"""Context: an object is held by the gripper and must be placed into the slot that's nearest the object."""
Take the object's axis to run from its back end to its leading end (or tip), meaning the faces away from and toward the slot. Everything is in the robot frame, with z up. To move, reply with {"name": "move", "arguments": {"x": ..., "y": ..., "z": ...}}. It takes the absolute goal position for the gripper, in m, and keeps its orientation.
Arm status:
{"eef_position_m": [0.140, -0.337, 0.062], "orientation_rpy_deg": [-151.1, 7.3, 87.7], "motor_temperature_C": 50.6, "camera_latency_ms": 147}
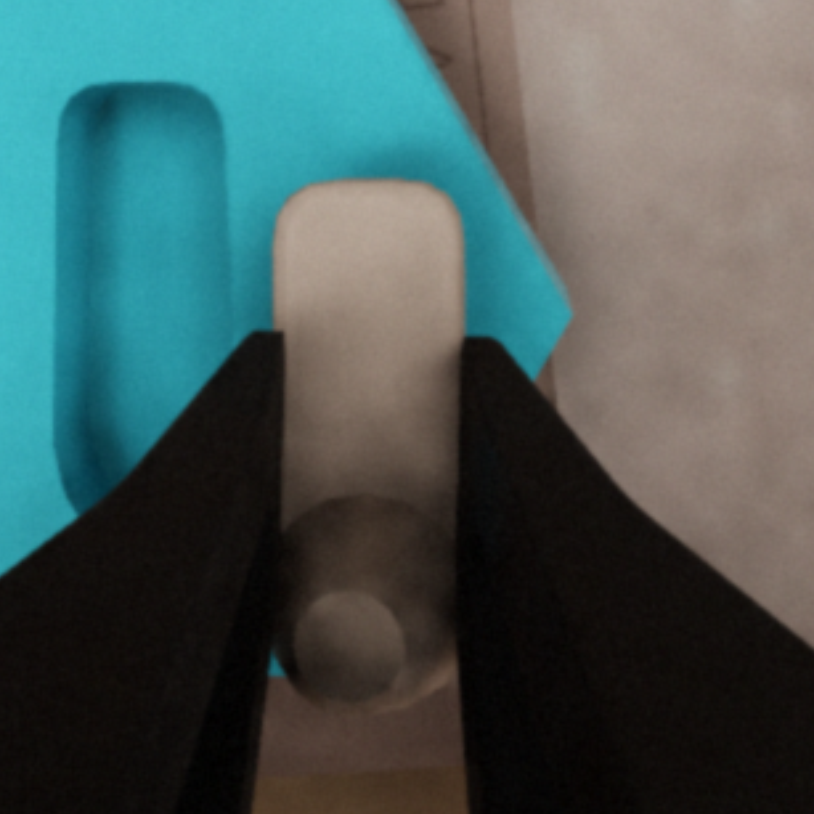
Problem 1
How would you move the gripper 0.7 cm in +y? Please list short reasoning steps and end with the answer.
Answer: Now at [0.140, -0.337, 0.062]
Move by [0.000, 0.007, 0.000]
x: 0.140 + 0.000 = 0.140
y: -0.337 + 0.007 = -0.330
z: 0.062 + 0.000 = 0.062
Final answer: {"name": "move", "arguments": {"x": 0.140, "y": -0.330, "z": 0.062}}
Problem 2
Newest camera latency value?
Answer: 147 ms
